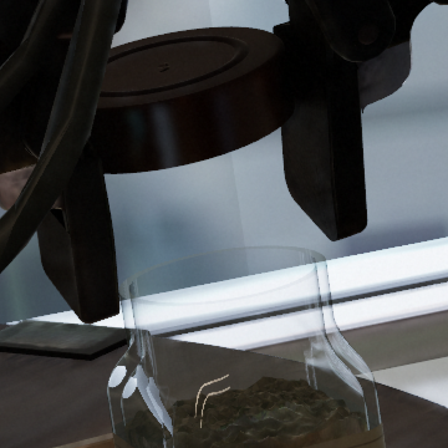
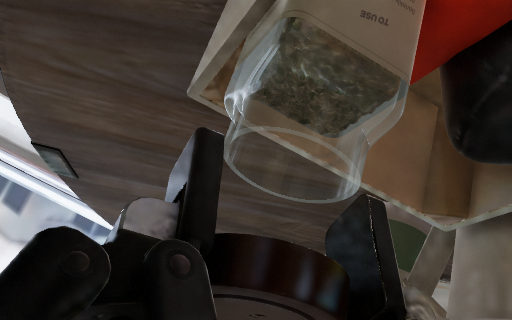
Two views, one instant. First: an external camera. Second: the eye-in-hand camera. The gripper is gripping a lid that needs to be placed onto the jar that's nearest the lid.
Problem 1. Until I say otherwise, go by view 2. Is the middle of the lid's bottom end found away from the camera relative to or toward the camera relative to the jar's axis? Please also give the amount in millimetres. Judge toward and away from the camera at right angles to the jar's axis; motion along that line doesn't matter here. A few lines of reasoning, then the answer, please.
View 2: leading end at (263, 269), jar at (289, 168)
View 1: leading end at (176, 130), jar at (222, 275)
Let g be the gap along the axis, d the offset away from view 2's camera, and s the offset to the right in view 2
s ≈ 0.9 mm
In view 2 it looks 26.7 mm out along the axis: 0.88 g + 0.47 d = 26.7
In view 1 it looks -4.4 mm across the axis (right is positive): -0.66 d - 0.76 s = -4.4
Solving: g = 27.3 mm, d = 5.6 mm
Answer: away, 5.6 mm
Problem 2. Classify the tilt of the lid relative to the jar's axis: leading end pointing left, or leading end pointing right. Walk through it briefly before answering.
Leading end at (263, 269)
10 mm back along its center line: (256, 307)
If it were straight, that would be at (252, 306)
The difference has a component of 4.4 px right
At about 4.05 px/mm, that's 4.4 / 4.05 = 1.1 mm
Its rear end leans asin(1.1 / 10) = 6° that way, so its leading end points left
Answer: left
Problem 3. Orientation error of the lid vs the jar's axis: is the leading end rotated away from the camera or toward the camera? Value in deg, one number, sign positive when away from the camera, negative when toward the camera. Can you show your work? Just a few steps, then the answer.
Leading end at (263, 269)
10 mm back along its center line: (256, 307)
If it were straight, that would be at (252, 306)
The difference has a component of 0.3 px toward the camera
At about 1.0 px/mm, that's 0.3 / 1.0 = 0.3 mm
Its rear end leans asin(0.3 / 10) = 2° that way, so its leading end points away from the camera
Answer: 2
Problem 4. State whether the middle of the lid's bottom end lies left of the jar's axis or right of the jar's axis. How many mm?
right, 0.9 mm
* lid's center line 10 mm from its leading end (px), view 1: (164, 78)
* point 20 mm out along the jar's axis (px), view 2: (269, 234)
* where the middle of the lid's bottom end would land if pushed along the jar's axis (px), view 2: (290, 178)
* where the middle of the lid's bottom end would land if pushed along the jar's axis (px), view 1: (197, 273)
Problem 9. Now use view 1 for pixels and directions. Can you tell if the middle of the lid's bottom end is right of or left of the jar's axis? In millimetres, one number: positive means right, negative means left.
-4.4
